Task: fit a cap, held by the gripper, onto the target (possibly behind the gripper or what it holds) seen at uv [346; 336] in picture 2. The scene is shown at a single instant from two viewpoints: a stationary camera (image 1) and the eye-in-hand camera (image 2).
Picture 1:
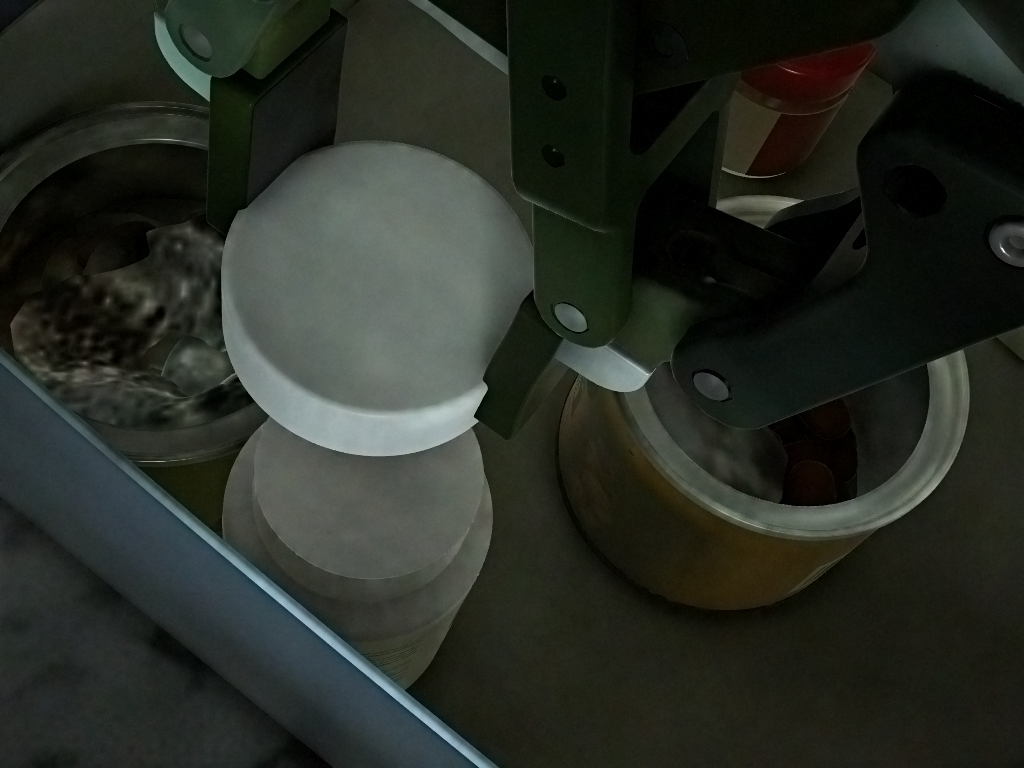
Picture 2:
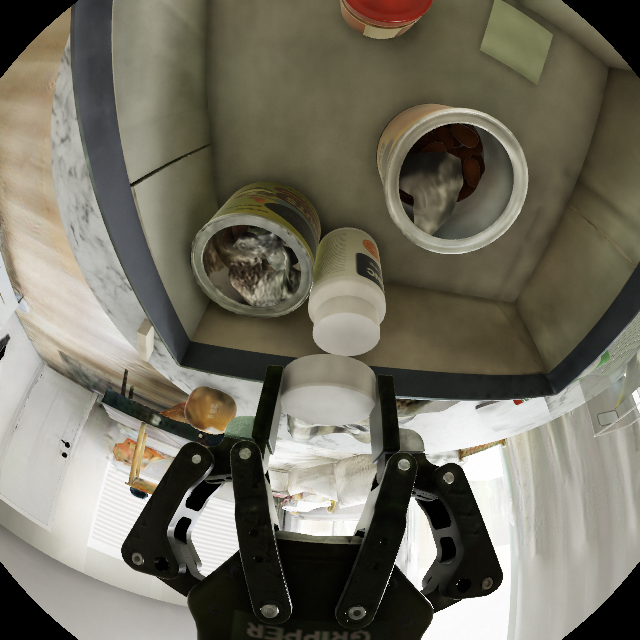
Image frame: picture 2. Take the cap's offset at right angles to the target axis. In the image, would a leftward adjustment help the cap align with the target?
No
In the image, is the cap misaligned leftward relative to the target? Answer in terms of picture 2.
Yes
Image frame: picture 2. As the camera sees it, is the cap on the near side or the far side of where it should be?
the near side
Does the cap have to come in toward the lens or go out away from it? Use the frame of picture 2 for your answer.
out
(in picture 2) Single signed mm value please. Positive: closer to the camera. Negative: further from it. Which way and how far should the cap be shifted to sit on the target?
-8.0
